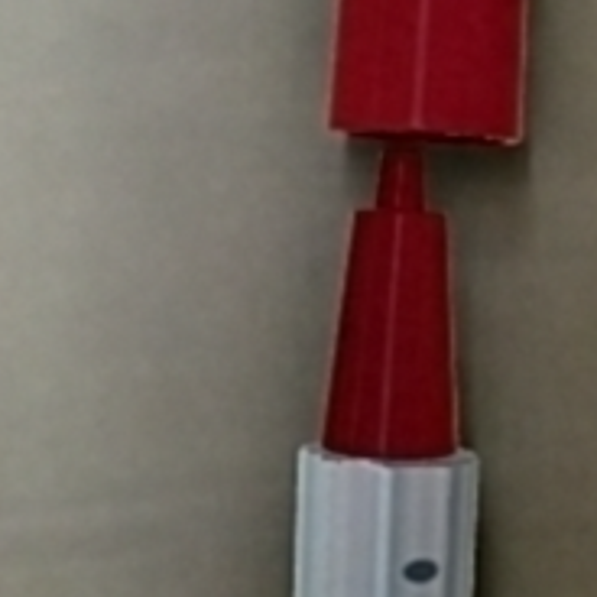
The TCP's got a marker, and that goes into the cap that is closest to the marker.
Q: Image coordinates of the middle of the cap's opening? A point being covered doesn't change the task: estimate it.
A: [423, 137]

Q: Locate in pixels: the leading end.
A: [402, 151]

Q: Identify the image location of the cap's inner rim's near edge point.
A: [424, 132]

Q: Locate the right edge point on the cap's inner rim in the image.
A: [507, 142]

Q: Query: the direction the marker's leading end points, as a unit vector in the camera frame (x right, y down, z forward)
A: [0.05, -0.99, -0.14]

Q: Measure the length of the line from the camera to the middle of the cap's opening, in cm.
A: 14.4 cm

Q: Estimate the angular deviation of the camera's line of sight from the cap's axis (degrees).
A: 87°

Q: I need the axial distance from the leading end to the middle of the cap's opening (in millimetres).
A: 1.4 mm

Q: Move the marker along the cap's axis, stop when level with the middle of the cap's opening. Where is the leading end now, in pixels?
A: [403, 134]

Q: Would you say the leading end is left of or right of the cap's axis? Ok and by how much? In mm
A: left, 1.7 mm

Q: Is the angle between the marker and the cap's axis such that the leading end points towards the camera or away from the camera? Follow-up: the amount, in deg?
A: 0°

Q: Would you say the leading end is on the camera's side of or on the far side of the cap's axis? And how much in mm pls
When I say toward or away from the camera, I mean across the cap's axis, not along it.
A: Can't tell exactly from this view: probably between 9.0 mm to the camera's side and 15.0 mm to the far side. A closer look or another angle would help.
